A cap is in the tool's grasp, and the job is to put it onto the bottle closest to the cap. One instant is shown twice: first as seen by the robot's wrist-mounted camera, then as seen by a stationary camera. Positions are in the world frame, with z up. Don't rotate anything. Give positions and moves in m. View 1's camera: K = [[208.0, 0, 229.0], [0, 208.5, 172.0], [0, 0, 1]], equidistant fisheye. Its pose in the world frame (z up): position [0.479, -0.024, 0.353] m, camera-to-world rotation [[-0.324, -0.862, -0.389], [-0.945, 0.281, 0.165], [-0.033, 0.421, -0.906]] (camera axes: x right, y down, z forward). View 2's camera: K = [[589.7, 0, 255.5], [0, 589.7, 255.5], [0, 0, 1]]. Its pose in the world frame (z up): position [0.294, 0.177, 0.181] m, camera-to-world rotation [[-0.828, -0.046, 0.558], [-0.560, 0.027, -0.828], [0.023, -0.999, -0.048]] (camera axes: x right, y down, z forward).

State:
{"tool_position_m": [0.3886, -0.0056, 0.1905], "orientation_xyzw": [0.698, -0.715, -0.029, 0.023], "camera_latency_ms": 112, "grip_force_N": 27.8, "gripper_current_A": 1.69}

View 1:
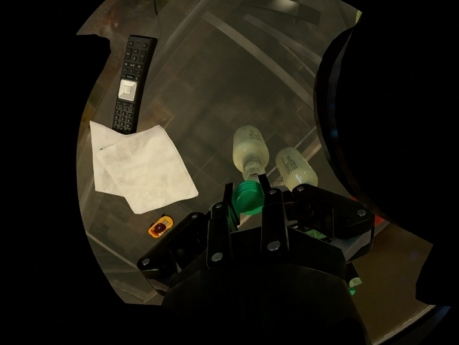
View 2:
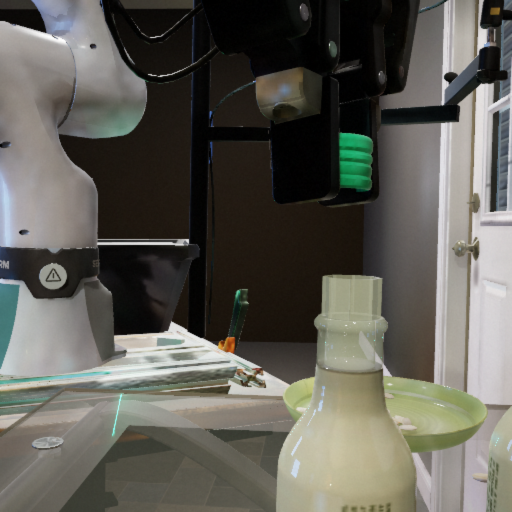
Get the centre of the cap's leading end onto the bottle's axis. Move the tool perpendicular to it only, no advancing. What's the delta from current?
[-0.0053, -0.0060, 0.0000]
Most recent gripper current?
1.69 A
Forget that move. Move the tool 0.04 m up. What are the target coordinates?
[0.3886, -0.0056, 0.2305]
